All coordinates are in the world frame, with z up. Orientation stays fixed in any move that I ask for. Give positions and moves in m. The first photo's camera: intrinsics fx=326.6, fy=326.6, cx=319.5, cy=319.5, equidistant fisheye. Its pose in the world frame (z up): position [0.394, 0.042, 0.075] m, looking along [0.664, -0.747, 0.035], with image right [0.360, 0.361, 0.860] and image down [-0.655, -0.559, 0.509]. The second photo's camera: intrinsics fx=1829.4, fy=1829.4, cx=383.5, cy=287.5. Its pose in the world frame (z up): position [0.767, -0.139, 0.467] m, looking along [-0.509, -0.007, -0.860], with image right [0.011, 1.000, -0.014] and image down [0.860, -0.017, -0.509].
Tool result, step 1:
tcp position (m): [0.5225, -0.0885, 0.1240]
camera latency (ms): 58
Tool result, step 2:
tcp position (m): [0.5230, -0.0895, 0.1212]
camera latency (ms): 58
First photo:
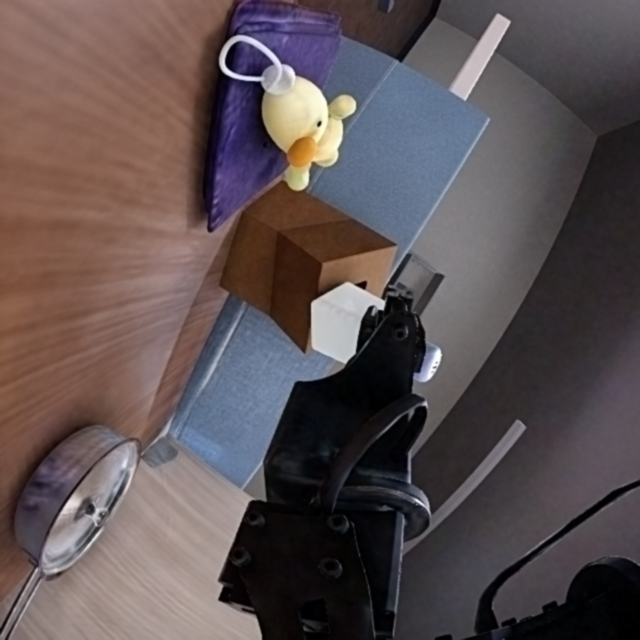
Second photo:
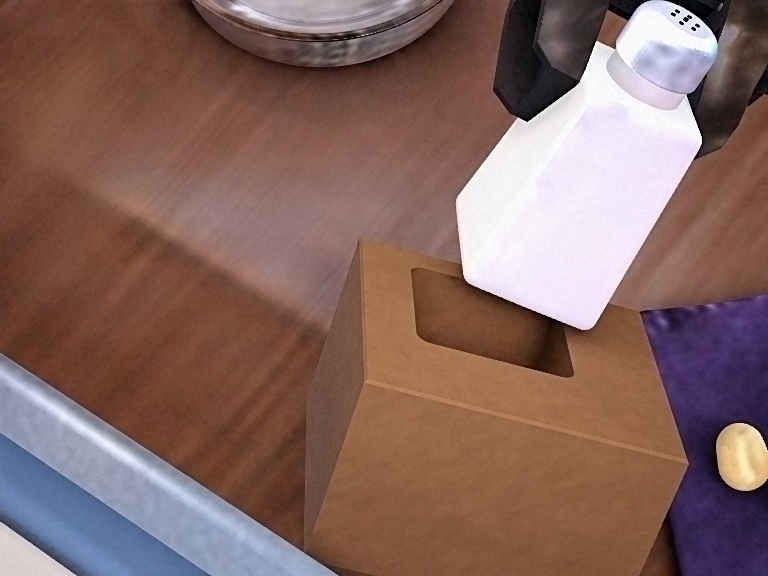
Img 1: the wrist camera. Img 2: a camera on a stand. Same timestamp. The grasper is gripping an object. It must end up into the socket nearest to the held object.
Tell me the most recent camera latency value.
58 ms
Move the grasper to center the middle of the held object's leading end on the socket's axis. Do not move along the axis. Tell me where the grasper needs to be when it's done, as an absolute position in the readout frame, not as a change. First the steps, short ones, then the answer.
Now at [0.5230, -0.0895, 0.1212]
Move by [0.0155, -0.0061, 0.0124]
x: 0.5230 + 0.0155 = 0.5385
y: -0.0895 - 0.0061 = -0.0956
z: 0.1212 + 0.0124 = 0.1336
=> [0.5385, -0.0956, 0.1336]
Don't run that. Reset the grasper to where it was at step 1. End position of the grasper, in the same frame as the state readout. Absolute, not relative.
[0.5225, -0.0885, 0.1240]
